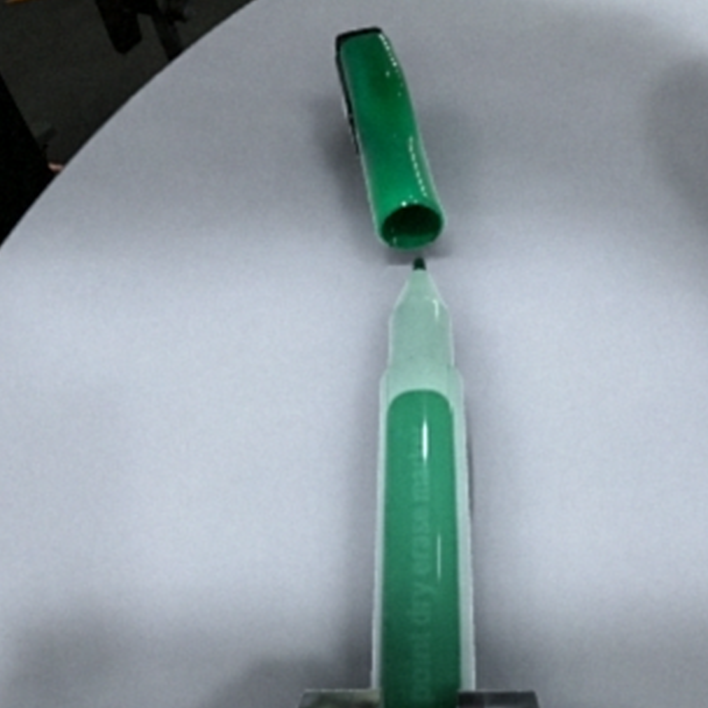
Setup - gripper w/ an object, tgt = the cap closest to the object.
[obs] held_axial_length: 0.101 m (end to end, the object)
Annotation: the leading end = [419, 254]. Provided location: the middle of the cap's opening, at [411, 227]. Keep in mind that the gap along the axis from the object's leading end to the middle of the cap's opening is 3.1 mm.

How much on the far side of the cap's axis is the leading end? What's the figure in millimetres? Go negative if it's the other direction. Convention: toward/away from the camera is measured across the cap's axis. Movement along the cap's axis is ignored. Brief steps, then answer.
Leading end at [419, 254], cap at [411, 227]
Gap along the axis ≈ 3.1 mm
Pushed straight in, it lands at [415, 240]
Its miss has a component of 13.5 px further from the camera
Scale that way ≈ 4.56 px/mm
Offset = 13.5 / 4.56 = 3.0 mm
So: 3.0

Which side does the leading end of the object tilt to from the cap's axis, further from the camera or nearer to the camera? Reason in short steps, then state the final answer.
If it were straight, the object would be seen about 48° from end-on
It's seen about 40° from end-on
Its back end leans 48 - 40 = 8° nearer to the camera, so its leading end points further from the camera
So: further

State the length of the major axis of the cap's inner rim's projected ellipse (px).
60 px

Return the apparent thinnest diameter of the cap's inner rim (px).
42 px

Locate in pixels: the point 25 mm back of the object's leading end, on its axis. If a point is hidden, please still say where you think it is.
[421, 383]

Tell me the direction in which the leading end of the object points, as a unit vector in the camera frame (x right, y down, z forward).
[0.02, -0.87, 0.49]

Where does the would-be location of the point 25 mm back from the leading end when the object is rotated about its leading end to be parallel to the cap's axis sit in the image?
[456, 392]
